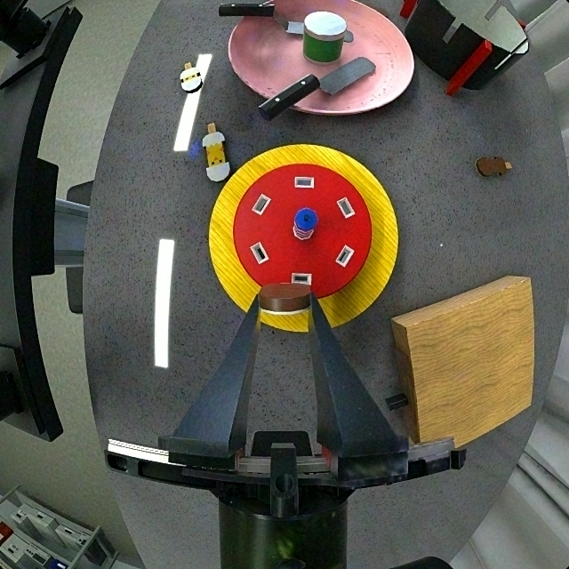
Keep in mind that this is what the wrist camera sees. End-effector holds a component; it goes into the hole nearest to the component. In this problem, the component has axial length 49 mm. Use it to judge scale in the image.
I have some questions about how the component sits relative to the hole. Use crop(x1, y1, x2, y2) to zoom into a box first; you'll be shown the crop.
crop(240, 250, 340, 350)
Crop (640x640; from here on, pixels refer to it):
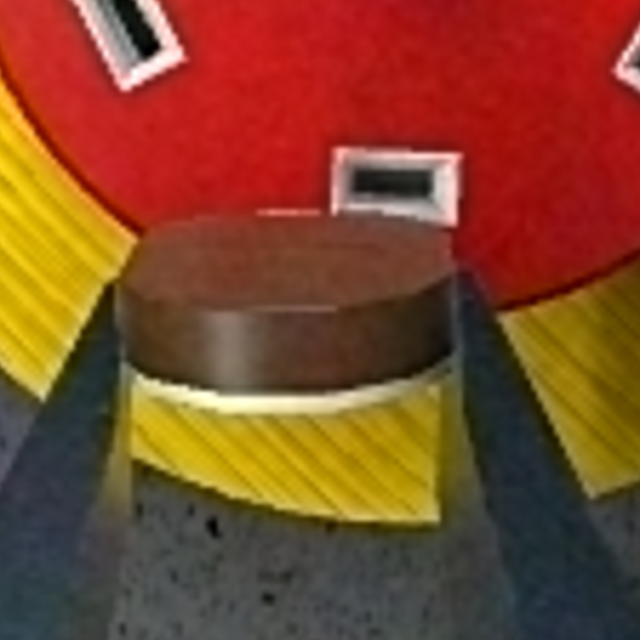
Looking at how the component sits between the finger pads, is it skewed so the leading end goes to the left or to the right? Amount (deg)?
Right, 4°
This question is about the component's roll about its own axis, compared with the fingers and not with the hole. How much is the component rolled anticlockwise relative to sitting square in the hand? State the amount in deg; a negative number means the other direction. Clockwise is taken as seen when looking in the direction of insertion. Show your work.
Across its leading end, its midline runs from (262, 218) to (344, 217)
Square in the fingers, that would run from (262, 216) to (344, 218)
So it's rolled about 3° anticlockwise
Answer: 3
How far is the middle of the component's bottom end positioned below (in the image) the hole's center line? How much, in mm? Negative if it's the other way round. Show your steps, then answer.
Leading end at (303, 217), hole at (396, 186)
Gap along the axis ≈ 27.1 mm
Pushed straight in, it lands at (307, 200)
Its miss has a component of 14.0 px toward the bottom of the picture
Scale that way ≈ 8.77 px/mm
Offset = 14.0 / 8.77 = 1.6 mm
Answer: 1.6
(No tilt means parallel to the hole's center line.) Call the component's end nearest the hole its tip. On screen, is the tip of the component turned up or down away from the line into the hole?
up
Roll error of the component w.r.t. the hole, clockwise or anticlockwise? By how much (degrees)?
Anticlockwise, 3°
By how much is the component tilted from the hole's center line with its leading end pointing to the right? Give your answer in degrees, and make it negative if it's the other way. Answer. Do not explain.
1
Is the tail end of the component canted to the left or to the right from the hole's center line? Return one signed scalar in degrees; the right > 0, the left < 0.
-1
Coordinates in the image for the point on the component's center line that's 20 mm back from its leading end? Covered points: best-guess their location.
(295, 265)
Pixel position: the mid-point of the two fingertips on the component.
(284, 296)
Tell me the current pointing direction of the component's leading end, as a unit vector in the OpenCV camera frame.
[0.04, -0.21, 0.98]
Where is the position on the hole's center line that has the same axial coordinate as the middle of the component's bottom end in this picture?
(406, 201)
